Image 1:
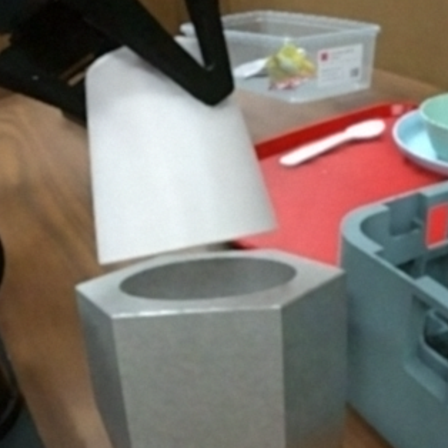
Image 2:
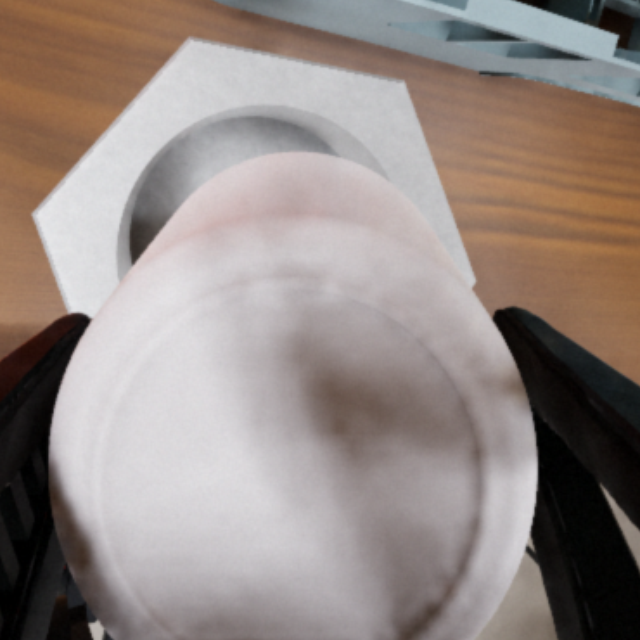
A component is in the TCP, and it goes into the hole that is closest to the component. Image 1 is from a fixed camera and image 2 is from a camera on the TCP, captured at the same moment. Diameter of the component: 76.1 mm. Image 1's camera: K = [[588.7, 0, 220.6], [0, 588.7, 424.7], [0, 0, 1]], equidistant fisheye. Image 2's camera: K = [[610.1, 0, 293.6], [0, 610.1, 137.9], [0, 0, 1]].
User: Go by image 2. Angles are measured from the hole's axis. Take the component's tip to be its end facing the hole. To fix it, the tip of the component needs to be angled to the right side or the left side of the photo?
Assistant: It needs to be angled to the left side.

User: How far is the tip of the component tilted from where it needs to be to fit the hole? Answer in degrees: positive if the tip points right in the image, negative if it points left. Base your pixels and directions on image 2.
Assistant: +11°

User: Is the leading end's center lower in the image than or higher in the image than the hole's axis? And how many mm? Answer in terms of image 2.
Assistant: Lower, 11.7 mm

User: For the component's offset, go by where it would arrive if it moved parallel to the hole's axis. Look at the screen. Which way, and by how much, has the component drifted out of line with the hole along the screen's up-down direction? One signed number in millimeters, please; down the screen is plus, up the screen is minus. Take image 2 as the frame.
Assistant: +11.7 mm
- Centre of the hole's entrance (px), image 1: (207, 275)
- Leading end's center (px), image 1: (189, 246)
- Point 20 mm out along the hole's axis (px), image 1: (203, 231)
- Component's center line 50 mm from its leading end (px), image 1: (166, 132)
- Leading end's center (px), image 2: (297, 305)
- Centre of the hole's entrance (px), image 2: (267, 250)
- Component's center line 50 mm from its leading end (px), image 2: (295, 373)
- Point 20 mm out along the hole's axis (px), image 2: (278, 260)
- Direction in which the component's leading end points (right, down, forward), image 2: [0.01, 0.05, 1.00]
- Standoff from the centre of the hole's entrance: 16.0 mm
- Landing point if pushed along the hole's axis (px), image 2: (287, 292)
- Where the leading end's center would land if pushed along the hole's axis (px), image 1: (192, 282)

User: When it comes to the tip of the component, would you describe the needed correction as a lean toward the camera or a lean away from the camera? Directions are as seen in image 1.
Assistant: Away

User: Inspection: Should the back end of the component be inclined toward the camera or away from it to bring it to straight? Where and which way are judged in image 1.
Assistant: The back end should be inclined 9° toward the camera.
